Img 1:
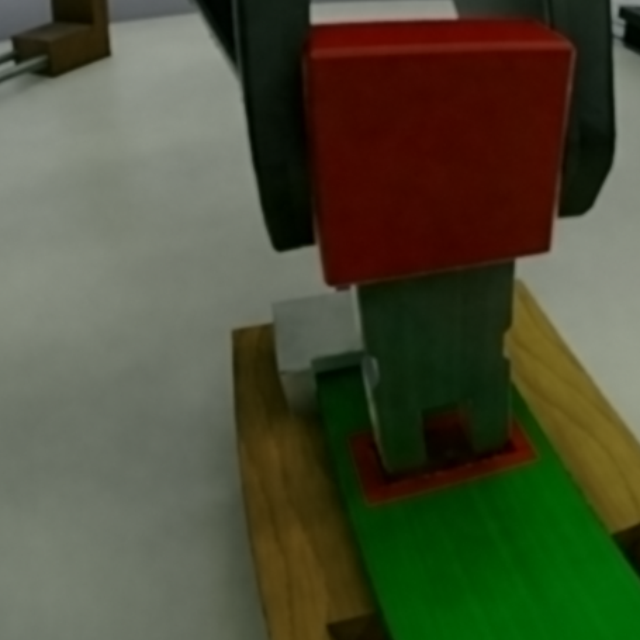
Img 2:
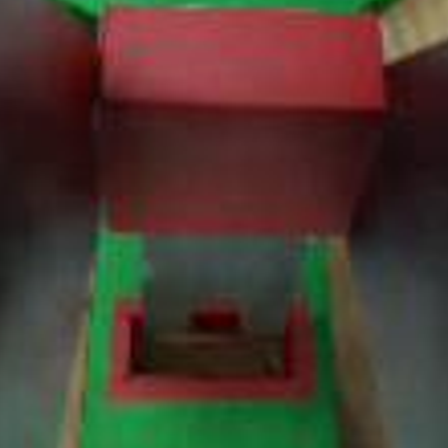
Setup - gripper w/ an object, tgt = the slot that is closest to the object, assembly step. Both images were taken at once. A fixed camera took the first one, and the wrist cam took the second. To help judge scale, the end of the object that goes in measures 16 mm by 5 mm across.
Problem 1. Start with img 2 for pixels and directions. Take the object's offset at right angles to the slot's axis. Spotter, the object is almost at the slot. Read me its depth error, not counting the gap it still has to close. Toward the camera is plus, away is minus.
-2 mm
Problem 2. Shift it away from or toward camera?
Toward
